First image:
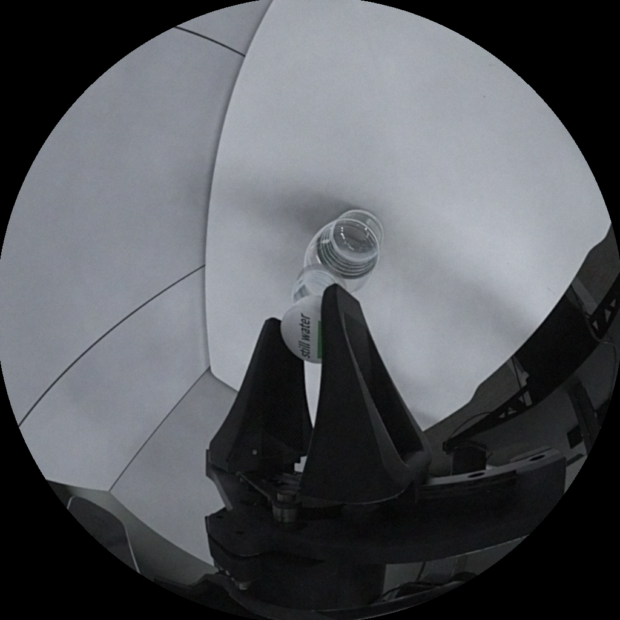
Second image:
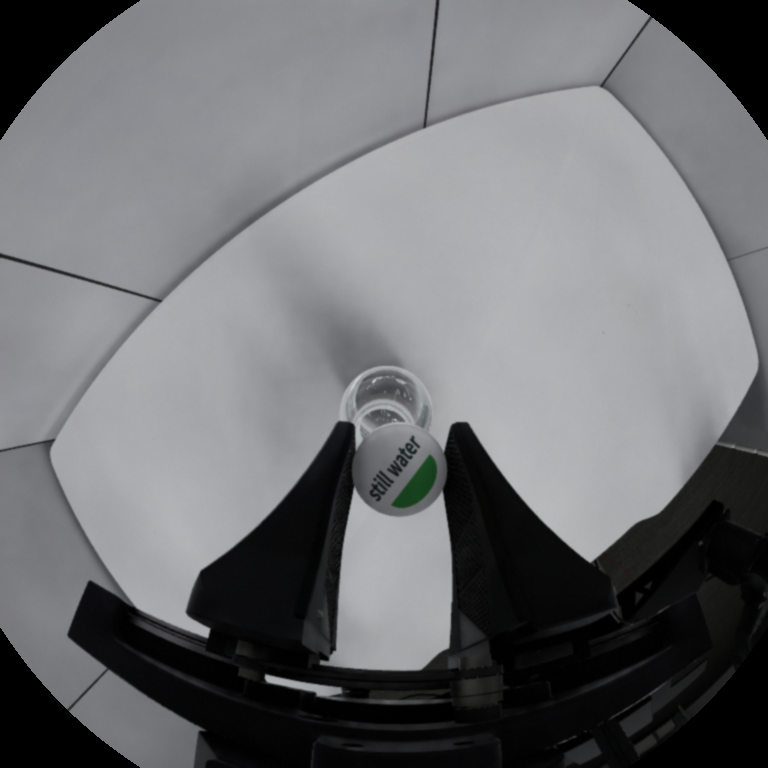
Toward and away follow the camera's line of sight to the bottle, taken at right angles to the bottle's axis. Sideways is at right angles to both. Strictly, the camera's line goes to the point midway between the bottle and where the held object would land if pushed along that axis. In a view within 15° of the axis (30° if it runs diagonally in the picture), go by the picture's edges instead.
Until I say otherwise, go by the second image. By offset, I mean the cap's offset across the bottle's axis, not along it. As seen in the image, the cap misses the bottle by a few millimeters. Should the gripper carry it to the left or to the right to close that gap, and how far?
To the left, 6.3 mm
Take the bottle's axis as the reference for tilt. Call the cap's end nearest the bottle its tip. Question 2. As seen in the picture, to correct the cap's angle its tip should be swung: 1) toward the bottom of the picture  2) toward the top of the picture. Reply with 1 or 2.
2
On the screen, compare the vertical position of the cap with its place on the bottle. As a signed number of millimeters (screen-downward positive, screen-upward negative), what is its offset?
+7.8 mm
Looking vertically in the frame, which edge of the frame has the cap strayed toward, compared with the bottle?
The bottom edge
